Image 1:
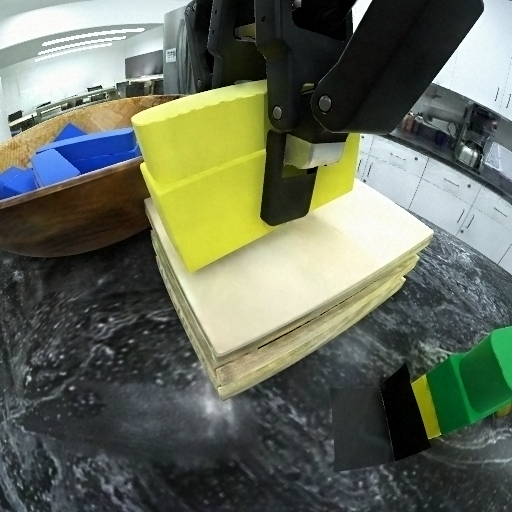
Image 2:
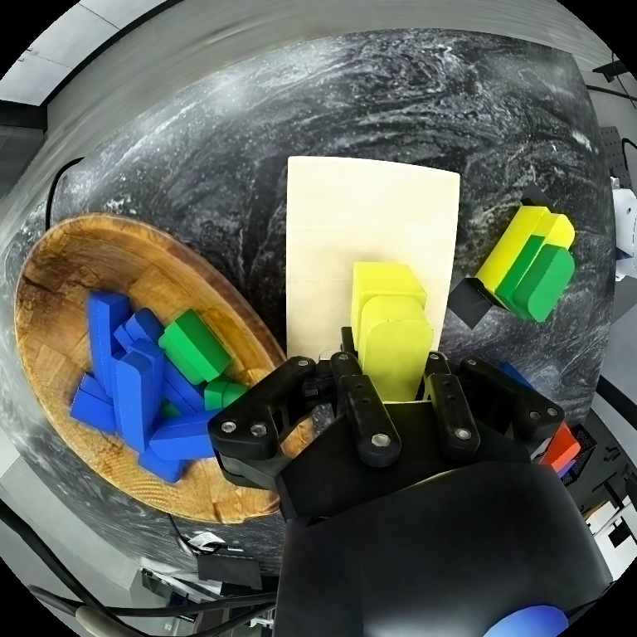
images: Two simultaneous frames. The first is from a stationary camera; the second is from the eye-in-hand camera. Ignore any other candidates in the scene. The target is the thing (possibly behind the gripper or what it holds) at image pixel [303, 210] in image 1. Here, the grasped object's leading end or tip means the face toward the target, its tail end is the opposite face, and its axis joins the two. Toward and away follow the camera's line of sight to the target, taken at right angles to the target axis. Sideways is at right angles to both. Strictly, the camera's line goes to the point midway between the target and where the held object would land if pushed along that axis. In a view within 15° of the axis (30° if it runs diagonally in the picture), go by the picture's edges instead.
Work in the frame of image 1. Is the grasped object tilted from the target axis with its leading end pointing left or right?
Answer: right
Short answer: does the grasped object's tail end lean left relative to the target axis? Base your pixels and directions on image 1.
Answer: yes
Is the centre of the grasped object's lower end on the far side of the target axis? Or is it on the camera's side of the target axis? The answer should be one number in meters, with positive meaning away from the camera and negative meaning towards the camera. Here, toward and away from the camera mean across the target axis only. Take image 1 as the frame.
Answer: -0.022
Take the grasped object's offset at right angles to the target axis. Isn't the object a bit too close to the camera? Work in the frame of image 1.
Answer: Yes
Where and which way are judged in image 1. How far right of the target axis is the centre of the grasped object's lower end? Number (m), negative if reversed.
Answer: -0.020
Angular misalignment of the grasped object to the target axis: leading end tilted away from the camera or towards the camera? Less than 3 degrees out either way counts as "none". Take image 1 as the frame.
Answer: away
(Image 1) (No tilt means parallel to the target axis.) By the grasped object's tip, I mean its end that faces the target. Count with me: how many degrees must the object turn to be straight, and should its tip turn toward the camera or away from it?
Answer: 7 degrees, toward the camera.
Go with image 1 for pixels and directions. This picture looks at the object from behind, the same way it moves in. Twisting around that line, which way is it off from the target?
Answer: Counterclockwise.
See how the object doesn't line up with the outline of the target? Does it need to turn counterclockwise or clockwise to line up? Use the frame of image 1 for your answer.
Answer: clockwise
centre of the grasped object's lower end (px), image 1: (265, 207)
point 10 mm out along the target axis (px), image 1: (306, 195)
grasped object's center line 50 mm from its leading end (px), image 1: (257, 107)
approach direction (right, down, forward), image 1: [-0.08, 0.74, 0.67]
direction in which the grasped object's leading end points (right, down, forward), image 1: [0.09, 0.67, 0.74]
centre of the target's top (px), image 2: (371, 284)
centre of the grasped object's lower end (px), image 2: (374, 332)
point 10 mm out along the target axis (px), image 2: (374, 288)
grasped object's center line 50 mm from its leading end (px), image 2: (385, 388)
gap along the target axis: 0.010 m
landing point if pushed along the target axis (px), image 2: (372, 326)
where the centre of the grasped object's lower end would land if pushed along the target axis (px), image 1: (263, 225)
